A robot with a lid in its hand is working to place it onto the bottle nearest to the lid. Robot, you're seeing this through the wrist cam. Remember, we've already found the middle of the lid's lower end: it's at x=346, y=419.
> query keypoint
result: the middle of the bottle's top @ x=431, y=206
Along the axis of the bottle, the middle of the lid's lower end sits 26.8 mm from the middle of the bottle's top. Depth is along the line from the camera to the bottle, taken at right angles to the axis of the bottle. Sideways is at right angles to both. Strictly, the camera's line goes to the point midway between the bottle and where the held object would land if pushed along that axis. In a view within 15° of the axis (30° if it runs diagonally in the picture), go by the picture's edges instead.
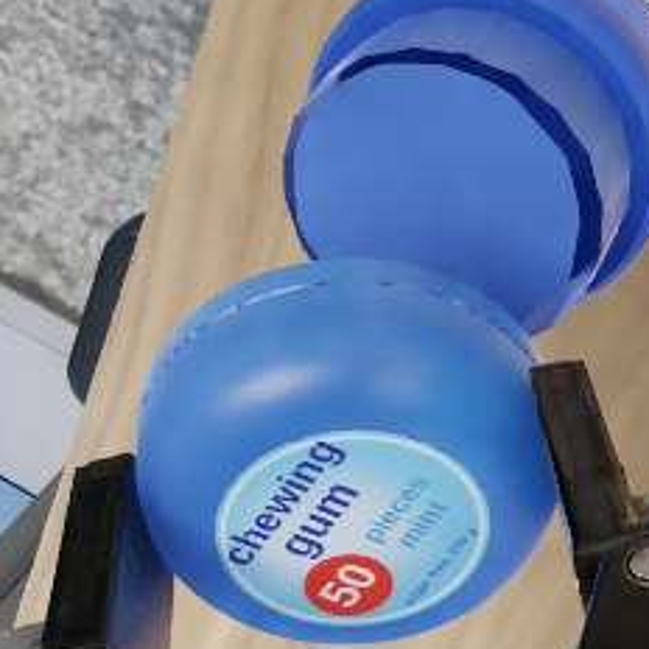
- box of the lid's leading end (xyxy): [140, 252, 550, 563]
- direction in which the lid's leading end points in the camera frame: [-0.05, -0.57, 0.82]
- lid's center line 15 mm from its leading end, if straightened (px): x=301, y=483
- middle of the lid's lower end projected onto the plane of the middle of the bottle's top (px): x=414, y=321
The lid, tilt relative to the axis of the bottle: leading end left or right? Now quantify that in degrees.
24° left
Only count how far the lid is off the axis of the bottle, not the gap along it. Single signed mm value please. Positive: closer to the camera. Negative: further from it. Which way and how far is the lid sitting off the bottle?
-17.8
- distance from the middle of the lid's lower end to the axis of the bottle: 19.4 mm
